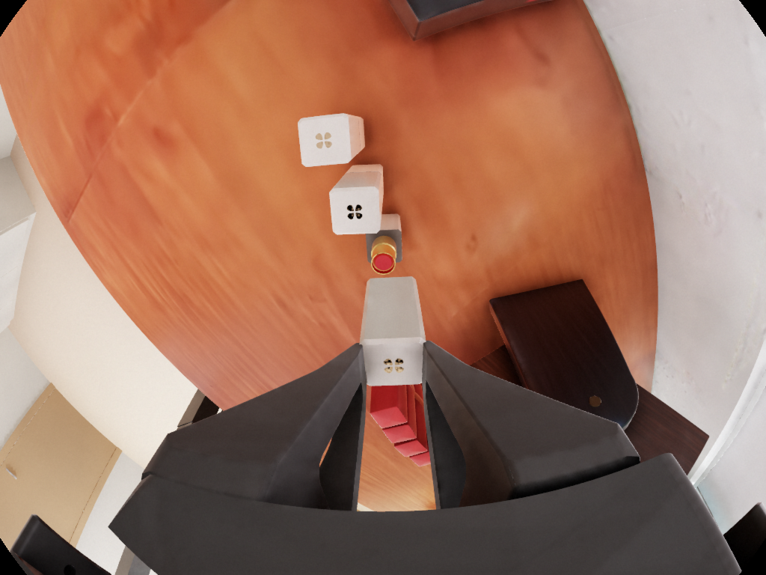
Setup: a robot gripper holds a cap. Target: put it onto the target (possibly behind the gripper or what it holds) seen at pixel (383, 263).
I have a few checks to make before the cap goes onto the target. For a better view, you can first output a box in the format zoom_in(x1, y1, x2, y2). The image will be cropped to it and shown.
zoom_in(280, 210, 470, 400)
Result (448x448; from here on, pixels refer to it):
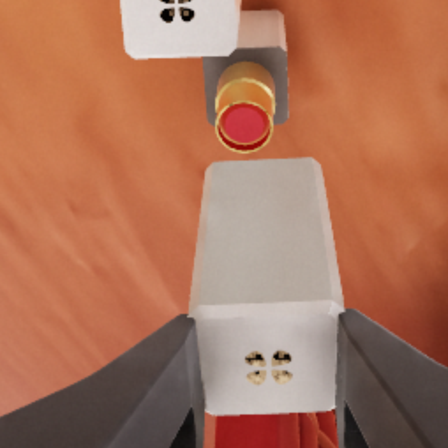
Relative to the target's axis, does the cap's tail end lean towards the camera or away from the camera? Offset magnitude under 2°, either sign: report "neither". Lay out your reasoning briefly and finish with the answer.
If it were straight, the cap would be seen about 32° from end-on
It's seen about 31° from end-on
Its tail end leans 32 - 31 = 1° towards the camera, so its leading end points away from the camera
Answer: neither
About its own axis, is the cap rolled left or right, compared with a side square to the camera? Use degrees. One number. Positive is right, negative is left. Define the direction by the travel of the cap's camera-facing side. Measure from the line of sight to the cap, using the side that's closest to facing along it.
-1
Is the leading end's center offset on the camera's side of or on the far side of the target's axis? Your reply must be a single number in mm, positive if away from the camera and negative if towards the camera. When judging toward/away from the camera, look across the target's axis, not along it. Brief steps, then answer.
Leading end at (265, 209), target at (244, 127)
Gap along the axis ≈ 32.3 mm
Pushed straight on, it lands at (264, 135)
Its miss has a component of 7.7 px away from the camera
Scale that way ≈ 3.96 px/mm
Offset = 7.7 / 3.96 = 1.9 mm
Answer: 1.9
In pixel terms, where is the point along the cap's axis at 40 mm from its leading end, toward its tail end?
(268, 350)
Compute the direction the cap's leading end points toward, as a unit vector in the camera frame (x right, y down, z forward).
[0.01, -0.48, 0.88]
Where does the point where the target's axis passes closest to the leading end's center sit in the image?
(240, 200)
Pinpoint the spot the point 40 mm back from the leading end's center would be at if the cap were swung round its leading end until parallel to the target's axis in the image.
(266, 353)
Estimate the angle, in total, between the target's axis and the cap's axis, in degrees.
1°
